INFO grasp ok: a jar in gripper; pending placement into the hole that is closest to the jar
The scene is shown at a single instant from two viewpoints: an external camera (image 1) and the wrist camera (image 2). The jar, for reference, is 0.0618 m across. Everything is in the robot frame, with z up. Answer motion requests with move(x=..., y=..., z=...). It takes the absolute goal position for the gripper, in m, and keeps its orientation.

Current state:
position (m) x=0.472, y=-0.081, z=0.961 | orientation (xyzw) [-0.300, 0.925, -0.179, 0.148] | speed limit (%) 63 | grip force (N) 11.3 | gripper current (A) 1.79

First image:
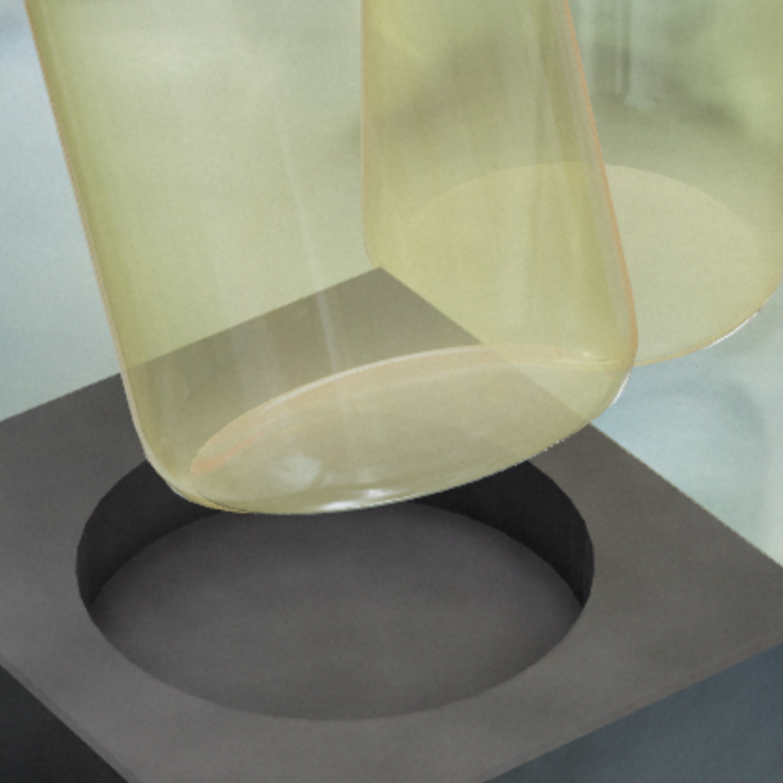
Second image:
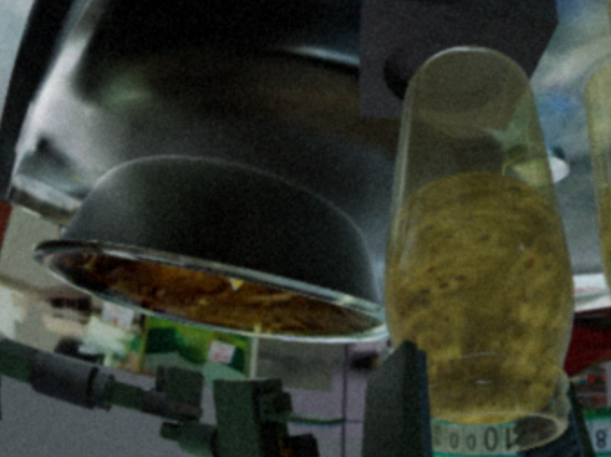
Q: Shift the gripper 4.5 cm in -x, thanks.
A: move(x=0.427, y=-0.081, z=0.961)
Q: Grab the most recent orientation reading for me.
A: [-0.300, 0.925, -0.179, 0.148]
